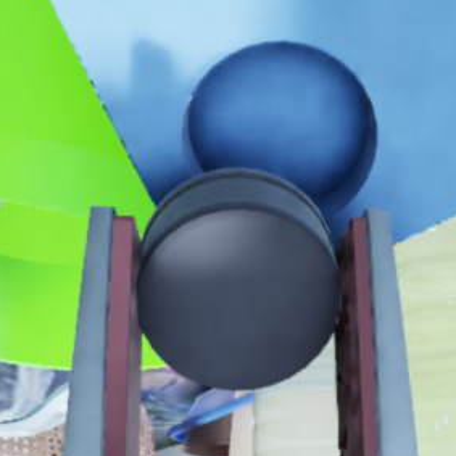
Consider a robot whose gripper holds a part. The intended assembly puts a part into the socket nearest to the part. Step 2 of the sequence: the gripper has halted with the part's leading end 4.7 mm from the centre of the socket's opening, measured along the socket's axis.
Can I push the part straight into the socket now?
Not yet. Swing the part's back end 3° left, pivoting on its leading end. Shift the part 6.7 mm right and 20.7 mm to the near side. Then push it straight in.
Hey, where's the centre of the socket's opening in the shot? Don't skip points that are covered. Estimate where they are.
(279, 138)
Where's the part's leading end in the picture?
(236, 257)
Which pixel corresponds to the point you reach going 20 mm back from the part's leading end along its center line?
(239, 306)
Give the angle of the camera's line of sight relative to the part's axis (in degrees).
22°
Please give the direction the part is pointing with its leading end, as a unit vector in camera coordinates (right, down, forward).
[-0.04, -0.14, 0.99]
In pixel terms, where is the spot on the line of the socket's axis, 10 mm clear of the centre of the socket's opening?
(280, 153)
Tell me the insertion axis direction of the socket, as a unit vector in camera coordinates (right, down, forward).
[0.02, -0.15, 0.99]
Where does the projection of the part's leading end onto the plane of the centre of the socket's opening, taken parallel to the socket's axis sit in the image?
(237, 248)
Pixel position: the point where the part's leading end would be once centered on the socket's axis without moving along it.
(280, 145)
